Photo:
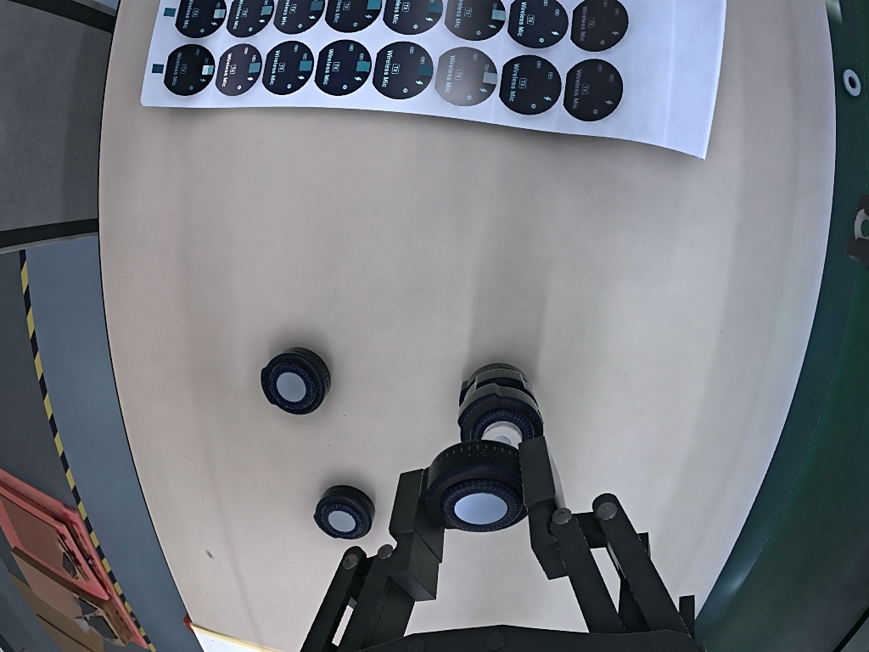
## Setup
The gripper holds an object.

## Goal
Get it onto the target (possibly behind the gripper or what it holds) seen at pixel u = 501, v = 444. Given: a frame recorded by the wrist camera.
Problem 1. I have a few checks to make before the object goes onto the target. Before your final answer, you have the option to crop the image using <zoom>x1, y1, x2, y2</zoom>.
<zoom>380, 370, 580, 570</zoom>
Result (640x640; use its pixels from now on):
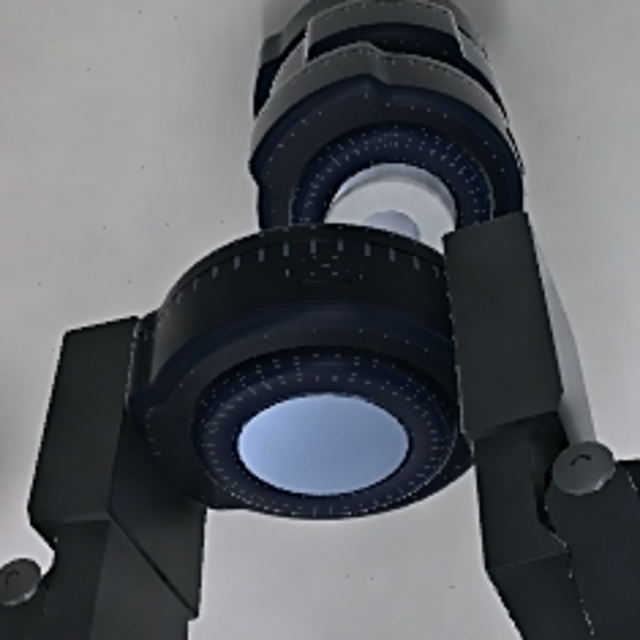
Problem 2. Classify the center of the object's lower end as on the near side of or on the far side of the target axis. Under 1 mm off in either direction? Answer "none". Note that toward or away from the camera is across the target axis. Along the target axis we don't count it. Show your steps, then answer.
Leading end at (313, 340), target at (388, 238)
Gap along the axis ≈ 27.2 mm
Pushed straight on, it lands at (316, 193)
Its miss has a component of 48.0 px to the near side
Scale that way ≈ 8.18 px/mm
Offset = 48.0 / 8.18 = 5.9 mm
So: Near side
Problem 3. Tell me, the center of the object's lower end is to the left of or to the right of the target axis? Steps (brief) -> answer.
Leading end at (313, 340), target at (388, 238)
Gap along the axis ≈ 27.2 mm
Pushed straight on, it lands at (316, 193)
Its miss has a component of 70.6 px left
Scale that way ≈ 9.49 px/mm
Offset = 70.6 / 9.49 = 7.4 mm
So: Left
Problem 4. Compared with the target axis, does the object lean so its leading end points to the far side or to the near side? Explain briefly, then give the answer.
Leading end at (313, 340)
10 mm back along its center line: (312, 429)
If it were straight, that would be at (312, 408)
The difference has a component of 23.1 px to the far side
At about 9.42 px/mm, that's 23.1 / 9.42 = 2.5 mm
Its rear end leans asin(2.5 / 10) = 14° that way, so its leading end points to the near side
So: Near side
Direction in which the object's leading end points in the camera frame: [0.08, -0.49, 0.87]
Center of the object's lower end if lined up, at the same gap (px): (399, 390)
